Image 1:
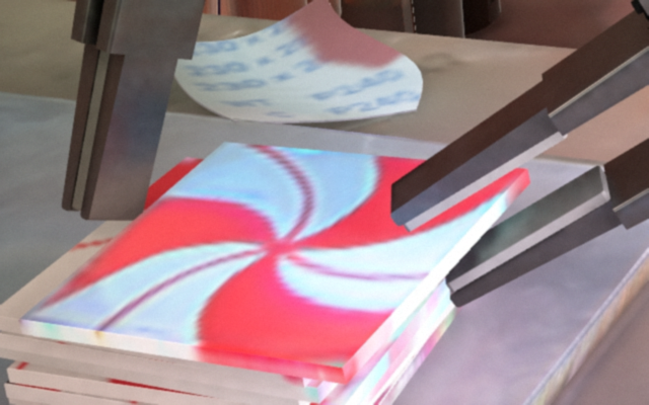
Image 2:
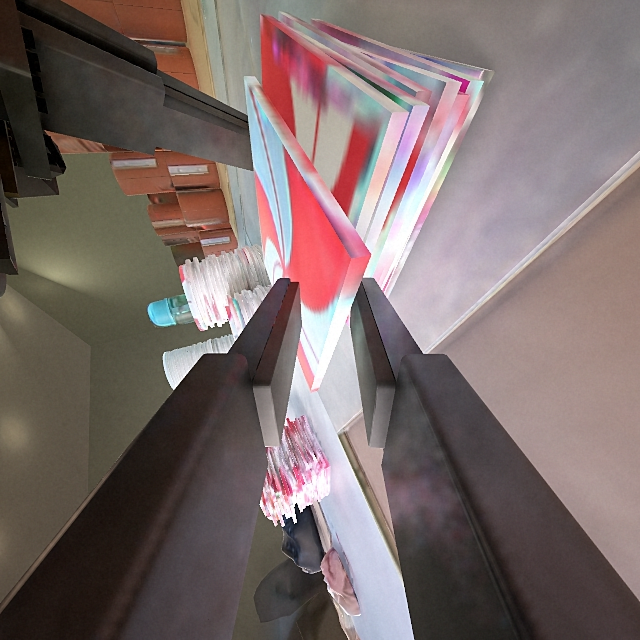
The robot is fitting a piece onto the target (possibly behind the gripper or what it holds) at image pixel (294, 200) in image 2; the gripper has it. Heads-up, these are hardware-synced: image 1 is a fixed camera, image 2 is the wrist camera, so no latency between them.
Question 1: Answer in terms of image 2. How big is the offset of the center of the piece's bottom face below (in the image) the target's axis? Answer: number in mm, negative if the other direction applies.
26.2
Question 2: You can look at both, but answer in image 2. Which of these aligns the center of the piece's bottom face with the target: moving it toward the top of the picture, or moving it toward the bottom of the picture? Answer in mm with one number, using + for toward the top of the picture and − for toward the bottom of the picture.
26.2
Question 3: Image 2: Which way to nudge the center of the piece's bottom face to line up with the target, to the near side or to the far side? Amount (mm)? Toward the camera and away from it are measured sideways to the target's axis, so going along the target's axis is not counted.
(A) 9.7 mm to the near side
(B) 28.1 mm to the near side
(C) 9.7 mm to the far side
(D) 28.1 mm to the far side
C
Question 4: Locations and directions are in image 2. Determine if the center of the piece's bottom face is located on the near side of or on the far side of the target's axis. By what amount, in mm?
near side, 9.7 mm
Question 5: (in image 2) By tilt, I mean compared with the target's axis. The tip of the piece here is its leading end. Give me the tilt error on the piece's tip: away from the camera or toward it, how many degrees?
Toward the camera, 4°
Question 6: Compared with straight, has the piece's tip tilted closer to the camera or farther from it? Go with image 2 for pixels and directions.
Closer to the camera.
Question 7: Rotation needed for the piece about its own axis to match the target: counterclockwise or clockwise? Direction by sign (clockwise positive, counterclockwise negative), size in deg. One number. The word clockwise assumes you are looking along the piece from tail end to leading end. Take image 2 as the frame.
-1
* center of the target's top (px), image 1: [238, 252]
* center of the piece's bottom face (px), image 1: [280, 257]
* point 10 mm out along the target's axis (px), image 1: [232, 220]
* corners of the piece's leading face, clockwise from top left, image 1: [22, 334], [227, 154], [530, 182], [346, 384]
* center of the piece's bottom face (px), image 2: [291, 260]
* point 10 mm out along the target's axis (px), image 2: [274, 202]
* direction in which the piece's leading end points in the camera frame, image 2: [0.93, -0.25, 0.28]
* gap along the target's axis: 9.9 mm
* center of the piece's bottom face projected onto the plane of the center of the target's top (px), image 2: [311, 256]
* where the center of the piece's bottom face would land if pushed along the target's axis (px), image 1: [285, 289]
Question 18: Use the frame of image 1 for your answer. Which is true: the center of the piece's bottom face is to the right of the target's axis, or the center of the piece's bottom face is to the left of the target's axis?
right
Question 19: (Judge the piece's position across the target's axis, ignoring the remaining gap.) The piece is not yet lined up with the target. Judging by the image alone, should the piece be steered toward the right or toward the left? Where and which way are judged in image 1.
Toward the left
